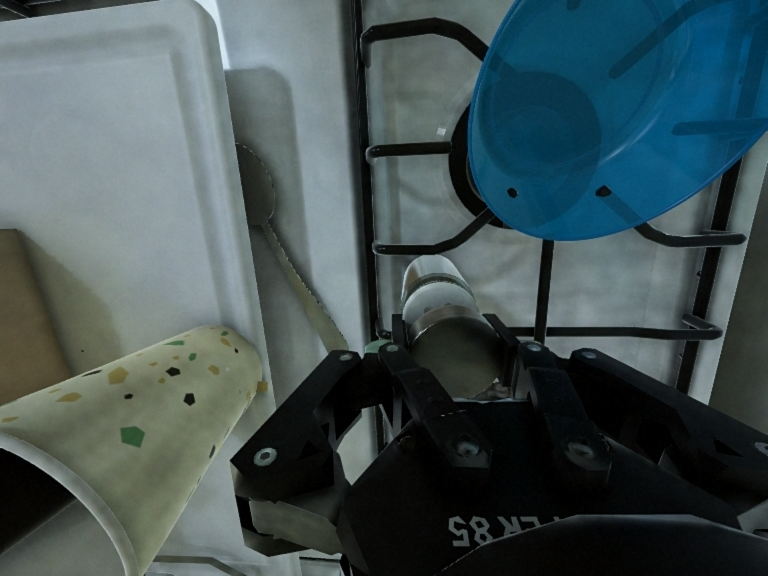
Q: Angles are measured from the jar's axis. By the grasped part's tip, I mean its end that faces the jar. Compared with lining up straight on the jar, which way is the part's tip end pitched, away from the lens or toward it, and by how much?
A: Toward the lens, 5°

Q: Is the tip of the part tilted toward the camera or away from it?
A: toward

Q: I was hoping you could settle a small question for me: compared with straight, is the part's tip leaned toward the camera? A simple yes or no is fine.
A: Yes

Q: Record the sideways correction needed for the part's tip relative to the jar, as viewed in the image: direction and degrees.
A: Right, 5°

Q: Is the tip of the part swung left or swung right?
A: It's swung left.

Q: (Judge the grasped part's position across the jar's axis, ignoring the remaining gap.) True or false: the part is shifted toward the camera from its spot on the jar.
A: False

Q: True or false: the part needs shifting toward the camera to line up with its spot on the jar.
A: True

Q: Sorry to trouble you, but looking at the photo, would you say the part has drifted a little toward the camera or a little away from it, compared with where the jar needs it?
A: away

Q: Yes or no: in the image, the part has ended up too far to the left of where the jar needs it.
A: No

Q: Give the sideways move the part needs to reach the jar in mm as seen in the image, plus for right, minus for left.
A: -1 mm
